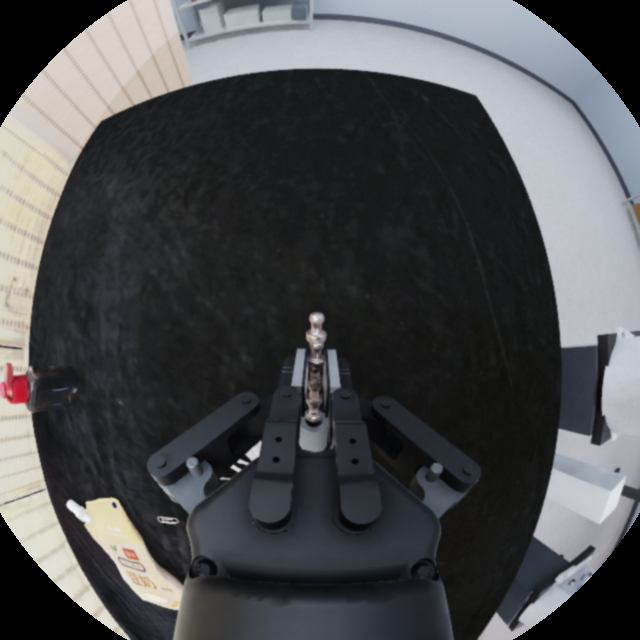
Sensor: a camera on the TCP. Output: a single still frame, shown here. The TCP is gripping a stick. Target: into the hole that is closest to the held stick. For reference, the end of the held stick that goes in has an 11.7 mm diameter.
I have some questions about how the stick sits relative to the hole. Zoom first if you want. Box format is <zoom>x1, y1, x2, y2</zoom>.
<zoom>270, 360, 370, 460</zoom>
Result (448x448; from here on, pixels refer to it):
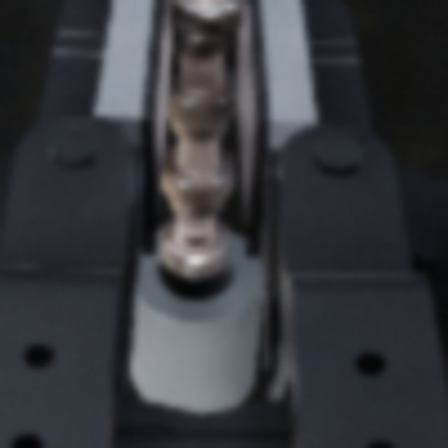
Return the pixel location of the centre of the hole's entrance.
[196, 271]
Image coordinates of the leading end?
[194, 256]
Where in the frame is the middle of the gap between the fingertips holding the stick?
[205, 37]
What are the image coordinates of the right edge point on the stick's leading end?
[230, 257]
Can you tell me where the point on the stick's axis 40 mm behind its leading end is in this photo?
[201, 63]
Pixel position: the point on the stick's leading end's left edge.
[158, 255]
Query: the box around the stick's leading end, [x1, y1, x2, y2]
[158, 231, 230, 282]
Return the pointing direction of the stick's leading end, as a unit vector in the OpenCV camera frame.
[-0.04, 0.90, 0.43]
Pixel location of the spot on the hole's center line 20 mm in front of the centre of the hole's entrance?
[198, 185]
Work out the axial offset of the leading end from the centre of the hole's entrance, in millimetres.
1.8 mm
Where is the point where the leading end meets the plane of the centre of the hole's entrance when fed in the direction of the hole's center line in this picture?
[194, 263]
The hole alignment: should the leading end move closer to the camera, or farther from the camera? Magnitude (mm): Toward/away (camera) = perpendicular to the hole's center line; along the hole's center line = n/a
closer, 1.7 mm
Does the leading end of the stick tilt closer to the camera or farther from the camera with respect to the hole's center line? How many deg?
closer, 1.1 deg
